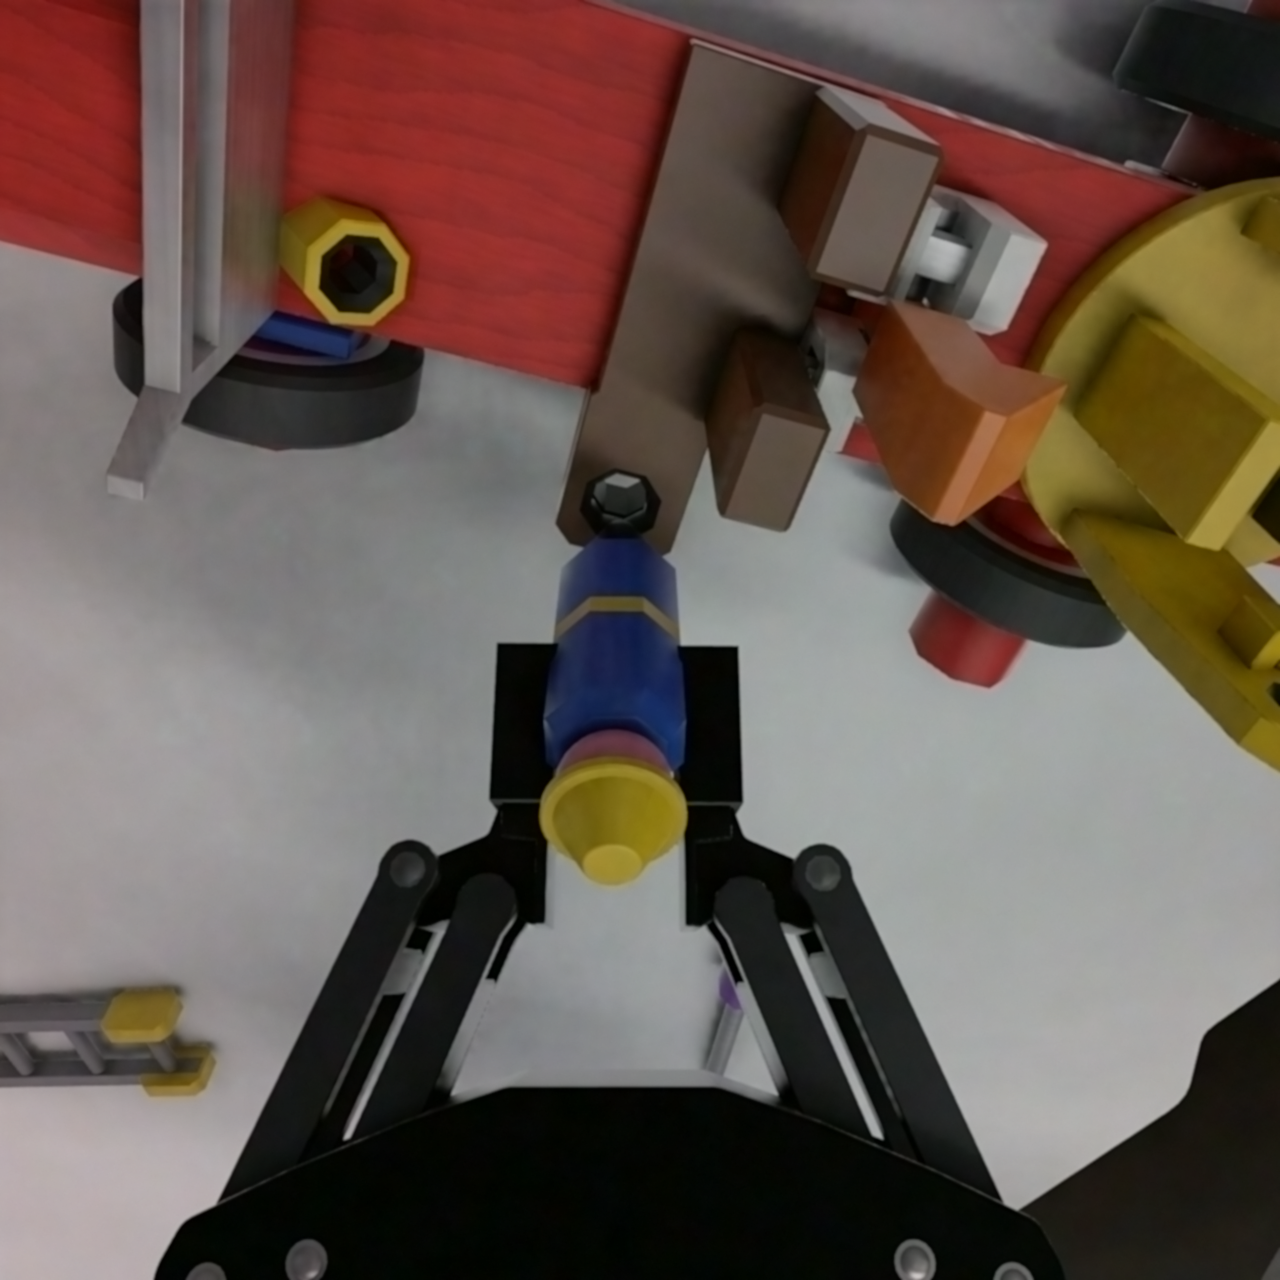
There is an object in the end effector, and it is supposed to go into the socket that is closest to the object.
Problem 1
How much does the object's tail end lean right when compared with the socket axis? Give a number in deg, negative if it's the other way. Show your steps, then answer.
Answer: Leading end at (619, 532)
50 mm back along its center line: (614, 746)
If it were straight, that would be at (613, 747)
The difference has a component of 1.6 px right
At about 8.78 px/mm, that's 1.6 / 8.78 = 0.2 mm
Its tail end leans asin(0.2 / 50) = 0° that way
Answer: 0

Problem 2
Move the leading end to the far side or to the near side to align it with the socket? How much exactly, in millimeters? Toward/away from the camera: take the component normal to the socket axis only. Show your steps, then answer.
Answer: Leading end at (619, 532), socket at (620, 506)
Gap along the axis ≈ 2.4 mm
Pushed straight in, it lands at (620, 524)
Its miss has a component of 18.4 px to the far side
Scale that way ≈ 5.7 px/mm
Offset = 18.4 / 5.7 = 3.2 mm
Answer: 3.2 mm to the near side

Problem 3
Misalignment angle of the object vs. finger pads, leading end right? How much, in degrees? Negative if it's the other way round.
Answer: 0
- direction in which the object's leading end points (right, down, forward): [0.00, -0.58, 0.82]
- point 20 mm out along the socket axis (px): (618, 573)
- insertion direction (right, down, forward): [0.00, -0.58, 0.82]
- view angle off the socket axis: 28°
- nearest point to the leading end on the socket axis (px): (620, 513)
